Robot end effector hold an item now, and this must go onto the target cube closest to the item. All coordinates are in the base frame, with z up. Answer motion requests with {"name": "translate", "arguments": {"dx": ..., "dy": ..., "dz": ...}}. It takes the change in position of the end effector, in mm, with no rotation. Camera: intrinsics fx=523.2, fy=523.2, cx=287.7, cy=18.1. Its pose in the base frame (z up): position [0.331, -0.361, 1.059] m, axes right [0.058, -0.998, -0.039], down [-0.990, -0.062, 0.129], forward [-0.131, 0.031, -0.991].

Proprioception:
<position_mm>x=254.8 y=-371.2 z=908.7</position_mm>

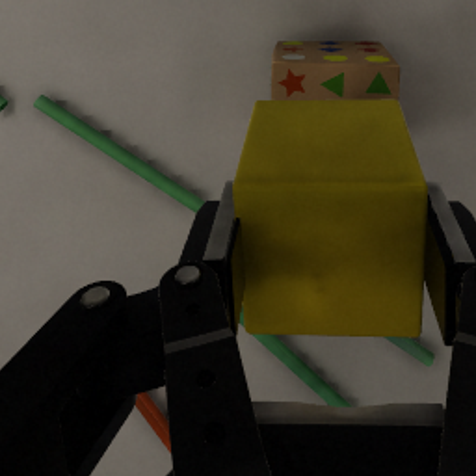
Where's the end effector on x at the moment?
254.8 mm

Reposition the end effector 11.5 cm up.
{"name": "translate", "arguments": {"dx": 0.0, "dy": 0.0, "dz": 115.0}}
